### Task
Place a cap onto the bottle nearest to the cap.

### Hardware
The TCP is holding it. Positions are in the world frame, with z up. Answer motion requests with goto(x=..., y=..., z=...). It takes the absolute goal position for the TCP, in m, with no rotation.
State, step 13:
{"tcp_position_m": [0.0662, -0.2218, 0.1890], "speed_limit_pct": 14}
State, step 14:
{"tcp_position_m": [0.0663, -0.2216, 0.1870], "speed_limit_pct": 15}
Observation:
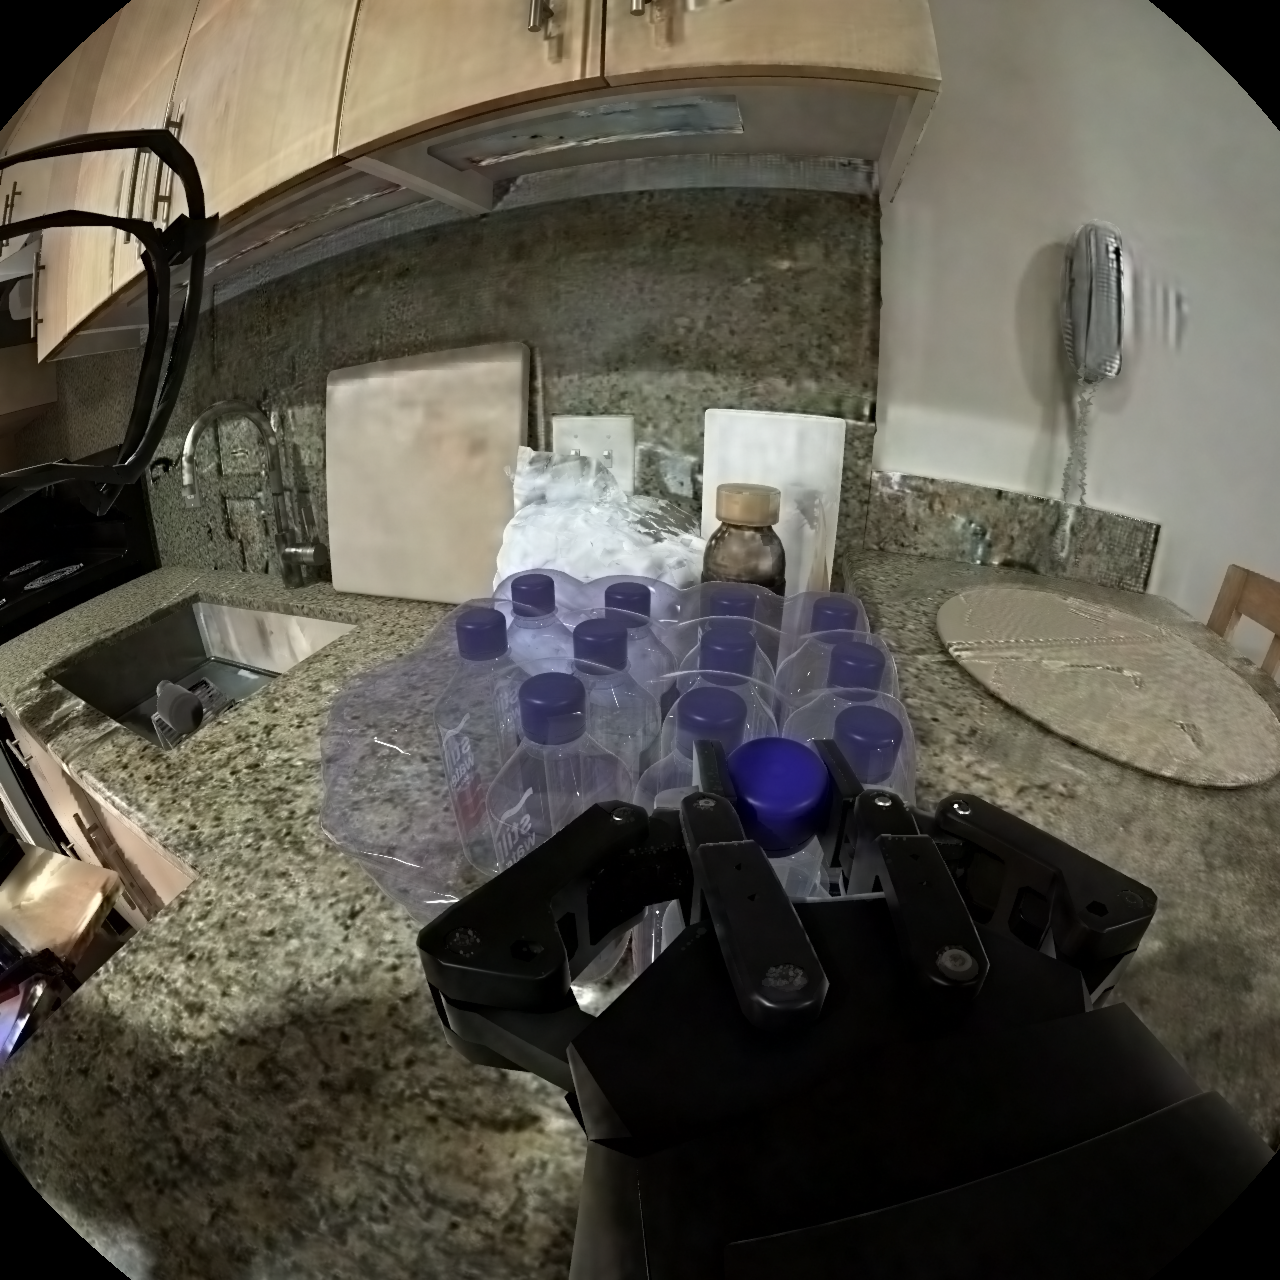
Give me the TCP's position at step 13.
[0.0662, -0.2218, 0.1890]
